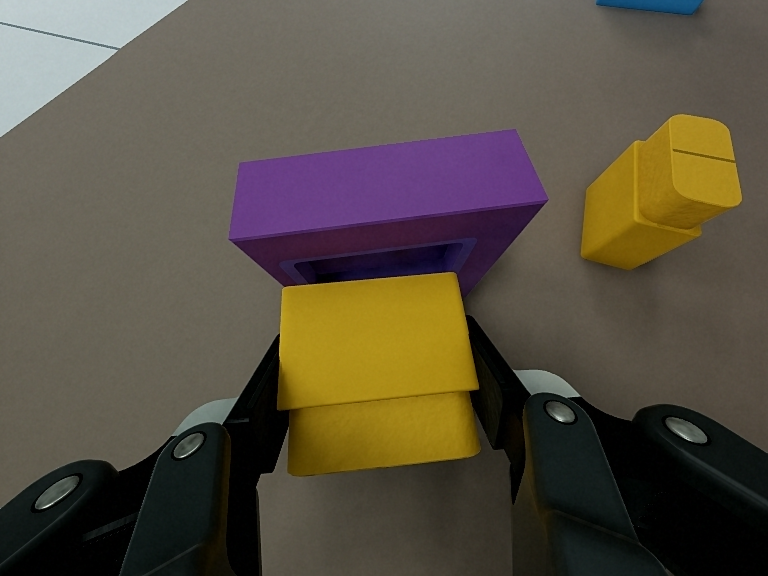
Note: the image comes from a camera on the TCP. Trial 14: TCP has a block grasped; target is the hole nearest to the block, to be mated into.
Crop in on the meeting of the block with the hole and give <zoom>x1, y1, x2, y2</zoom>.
<zoom>190, 180, 540, 530</zoom>
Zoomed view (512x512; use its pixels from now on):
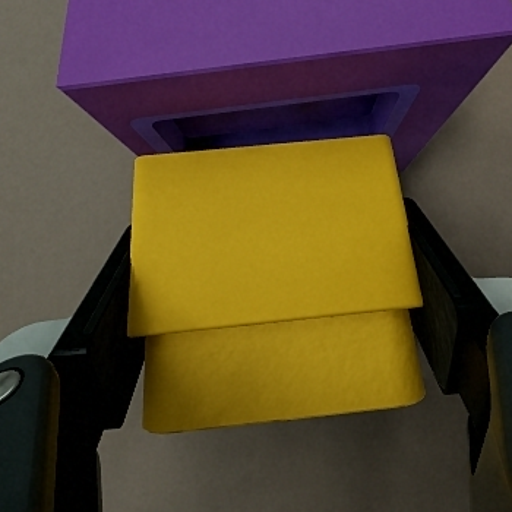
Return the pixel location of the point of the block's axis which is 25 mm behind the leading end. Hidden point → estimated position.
[274, 259]
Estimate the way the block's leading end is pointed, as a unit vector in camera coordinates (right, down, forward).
[-0.10, -0.93, 0.36]
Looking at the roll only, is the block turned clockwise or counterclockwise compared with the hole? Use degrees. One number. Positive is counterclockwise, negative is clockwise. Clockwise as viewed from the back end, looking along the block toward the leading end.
-2
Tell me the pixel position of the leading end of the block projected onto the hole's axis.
[282, 164]
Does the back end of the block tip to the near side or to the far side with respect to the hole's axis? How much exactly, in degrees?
0 degrees
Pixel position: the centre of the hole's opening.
[279, 133]
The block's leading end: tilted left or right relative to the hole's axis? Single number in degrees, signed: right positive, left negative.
+1
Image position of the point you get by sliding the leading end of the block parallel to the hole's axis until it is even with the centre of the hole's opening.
[263, 135]
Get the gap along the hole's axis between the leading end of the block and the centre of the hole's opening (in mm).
10
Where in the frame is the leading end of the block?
[266, 166]
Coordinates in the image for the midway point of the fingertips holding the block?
[273, 229]
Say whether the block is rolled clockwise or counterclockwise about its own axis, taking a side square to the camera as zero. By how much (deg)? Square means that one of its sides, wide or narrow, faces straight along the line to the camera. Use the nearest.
1 degree counterclockwise
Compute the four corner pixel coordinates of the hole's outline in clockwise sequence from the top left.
[147, 122], [402, 90], [376, 142], [186, 166]
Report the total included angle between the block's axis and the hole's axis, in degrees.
1
